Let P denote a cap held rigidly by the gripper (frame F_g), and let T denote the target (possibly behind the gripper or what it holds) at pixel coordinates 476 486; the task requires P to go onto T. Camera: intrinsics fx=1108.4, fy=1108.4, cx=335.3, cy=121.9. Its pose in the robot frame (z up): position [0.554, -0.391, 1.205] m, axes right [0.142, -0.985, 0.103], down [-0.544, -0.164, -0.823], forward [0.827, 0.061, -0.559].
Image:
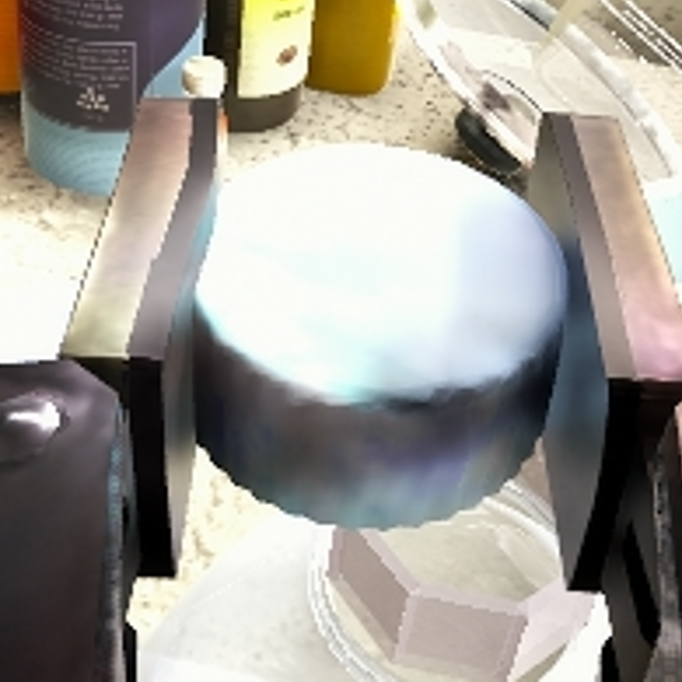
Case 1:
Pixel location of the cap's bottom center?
(363, 375)
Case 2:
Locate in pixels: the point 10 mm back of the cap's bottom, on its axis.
(370, 291)
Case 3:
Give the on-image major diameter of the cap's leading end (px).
369
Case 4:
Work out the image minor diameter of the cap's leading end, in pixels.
277
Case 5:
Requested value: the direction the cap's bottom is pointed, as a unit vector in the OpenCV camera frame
[-0.05, 0.83, 0.56]
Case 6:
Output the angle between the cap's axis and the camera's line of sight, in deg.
43.3
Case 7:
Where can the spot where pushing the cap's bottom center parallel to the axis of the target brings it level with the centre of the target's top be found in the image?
(347, 468)
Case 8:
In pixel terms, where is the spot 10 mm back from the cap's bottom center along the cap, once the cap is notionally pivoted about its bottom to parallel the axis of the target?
(377, 292)
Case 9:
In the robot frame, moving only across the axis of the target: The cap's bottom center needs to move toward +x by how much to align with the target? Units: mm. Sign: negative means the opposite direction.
0.7
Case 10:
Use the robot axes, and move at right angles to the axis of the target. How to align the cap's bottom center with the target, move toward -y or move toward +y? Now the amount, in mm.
12.3 mm -y
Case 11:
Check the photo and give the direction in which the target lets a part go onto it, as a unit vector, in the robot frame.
[0.00, 0.00, -1.00]
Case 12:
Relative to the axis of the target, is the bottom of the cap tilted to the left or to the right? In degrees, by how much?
3.1° right
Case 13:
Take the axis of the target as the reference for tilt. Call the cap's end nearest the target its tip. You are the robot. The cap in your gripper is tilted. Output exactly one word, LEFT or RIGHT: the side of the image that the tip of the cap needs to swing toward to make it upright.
LEFT
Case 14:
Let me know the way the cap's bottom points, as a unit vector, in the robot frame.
[0.00, -0.05, -1.00]
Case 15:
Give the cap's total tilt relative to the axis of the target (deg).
3.2
